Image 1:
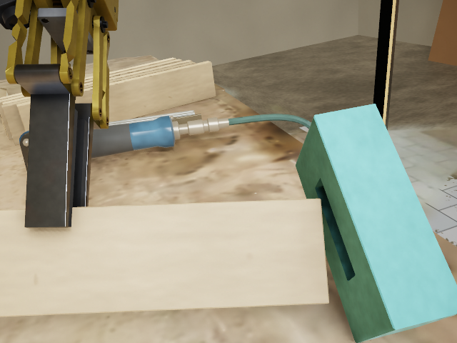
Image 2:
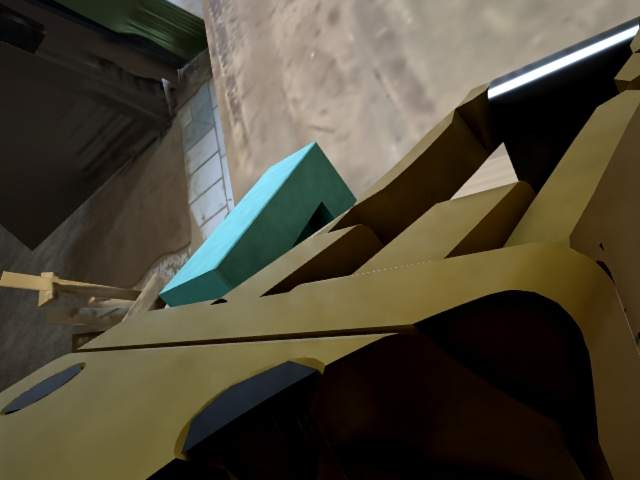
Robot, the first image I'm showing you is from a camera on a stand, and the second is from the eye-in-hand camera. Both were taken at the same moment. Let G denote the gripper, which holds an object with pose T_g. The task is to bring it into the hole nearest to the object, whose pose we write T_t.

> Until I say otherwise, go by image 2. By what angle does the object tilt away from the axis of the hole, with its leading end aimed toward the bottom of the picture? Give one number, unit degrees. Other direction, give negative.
-6
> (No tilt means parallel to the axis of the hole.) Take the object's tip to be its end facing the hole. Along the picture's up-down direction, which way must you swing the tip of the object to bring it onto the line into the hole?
Downward
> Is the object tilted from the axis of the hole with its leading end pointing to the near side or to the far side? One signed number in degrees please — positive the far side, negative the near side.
10
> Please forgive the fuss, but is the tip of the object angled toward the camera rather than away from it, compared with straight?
No
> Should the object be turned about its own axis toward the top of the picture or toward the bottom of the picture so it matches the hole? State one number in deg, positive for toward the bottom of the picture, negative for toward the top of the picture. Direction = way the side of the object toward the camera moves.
13
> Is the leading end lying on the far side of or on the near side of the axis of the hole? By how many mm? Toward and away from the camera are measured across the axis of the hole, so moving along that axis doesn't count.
10.6 mm to the far side
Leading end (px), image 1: [322, 250]
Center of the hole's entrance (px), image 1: [333, 228]
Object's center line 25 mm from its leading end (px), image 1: [278, 251]
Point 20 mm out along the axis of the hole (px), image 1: [300, 236]
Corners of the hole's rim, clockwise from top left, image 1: [320, 177], [355, 275], [347, 281], [314, 187]
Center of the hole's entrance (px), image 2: [310, 243]
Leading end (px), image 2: [336, 234]
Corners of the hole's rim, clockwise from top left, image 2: [321, 201], [337, 222], [298, 292], [278, 268]
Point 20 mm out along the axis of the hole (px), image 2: [342, 229]
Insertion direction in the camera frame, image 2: [-0.75, 0.33, 0.57]
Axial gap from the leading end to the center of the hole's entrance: 8.7 mm
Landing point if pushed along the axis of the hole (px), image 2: [323, 240]
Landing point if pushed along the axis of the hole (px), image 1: [337, 246]
